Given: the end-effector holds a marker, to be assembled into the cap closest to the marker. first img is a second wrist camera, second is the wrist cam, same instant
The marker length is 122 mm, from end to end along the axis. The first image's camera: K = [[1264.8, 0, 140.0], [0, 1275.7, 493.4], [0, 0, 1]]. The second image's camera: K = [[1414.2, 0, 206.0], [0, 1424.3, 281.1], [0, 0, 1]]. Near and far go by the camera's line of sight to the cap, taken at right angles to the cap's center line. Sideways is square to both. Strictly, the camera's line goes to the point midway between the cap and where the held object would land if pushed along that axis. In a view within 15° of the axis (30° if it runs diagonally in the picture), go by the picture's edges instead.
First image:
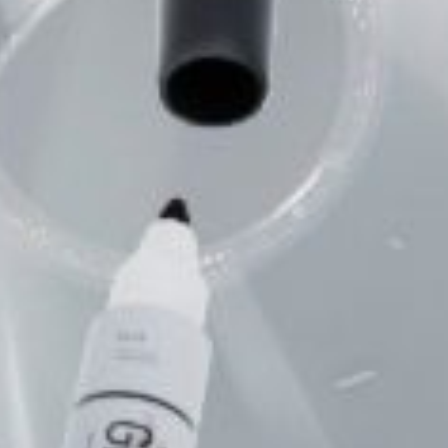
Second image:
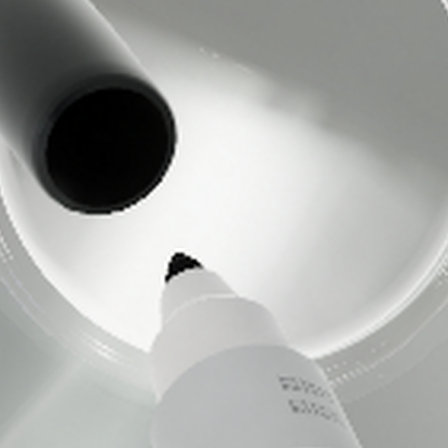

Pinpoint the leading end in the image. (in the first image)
[178, 200]
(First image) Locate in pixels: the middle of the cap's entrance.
[212, 91]
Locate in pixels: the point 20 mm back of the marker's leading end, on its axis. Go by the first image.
[155, 316]
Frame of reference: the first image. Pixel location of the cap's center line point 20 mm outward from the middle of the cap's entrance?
[207, 211]
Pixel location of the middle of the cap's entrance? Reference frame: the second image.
[107, 148]
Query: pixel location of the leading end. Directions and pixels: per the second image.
[178, 258]
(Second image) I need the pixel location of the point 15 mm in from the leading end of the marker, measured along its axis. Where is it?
[215, 352]
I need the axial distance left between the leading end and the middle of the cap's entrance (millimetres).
16.7 mm
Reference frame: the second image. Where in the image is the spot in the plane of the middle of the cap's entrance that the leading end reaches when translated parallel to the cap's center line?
[123, 185]
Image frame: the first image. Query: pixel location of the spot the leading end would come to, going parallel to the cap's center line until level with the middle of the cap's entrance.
[183, 102]
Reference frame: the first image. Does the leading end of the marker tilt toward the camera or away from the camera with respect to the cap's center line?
Away
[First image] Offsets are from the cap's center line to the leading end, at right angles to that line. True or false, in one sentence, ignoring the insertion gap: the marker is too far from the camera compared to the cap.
True, it is too far from the camera.
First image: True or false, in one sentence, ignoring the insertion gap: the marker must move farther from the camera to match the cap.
False, it must not move farther from the camera.
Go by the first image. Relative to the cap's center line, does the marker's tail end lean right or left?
Left
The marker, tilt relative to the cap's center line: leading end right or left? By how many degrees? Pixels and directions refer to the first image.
Right, 6°
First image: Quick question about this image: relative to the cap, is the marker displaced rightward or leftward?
It's displaced leftward.
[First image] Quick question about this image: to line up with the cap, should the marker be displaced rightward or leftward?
It should be displaced rightward.
